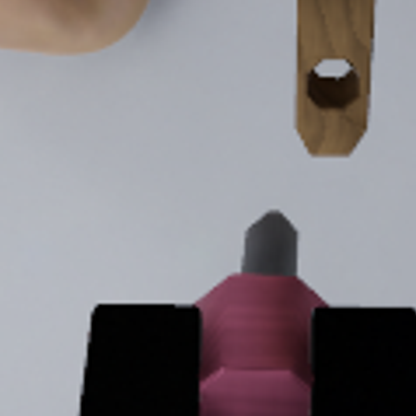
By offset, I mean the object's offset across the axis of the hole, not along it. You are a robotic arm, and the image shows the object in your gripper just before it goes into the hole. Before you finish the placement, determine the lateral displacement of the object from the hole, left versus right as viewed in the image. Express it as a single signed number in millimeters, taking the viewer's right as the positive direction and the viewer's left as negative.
-6.4 mm
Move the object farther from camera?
Yes
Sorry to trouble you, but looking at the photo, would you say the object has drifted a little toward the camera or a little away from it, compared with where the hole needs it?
toward
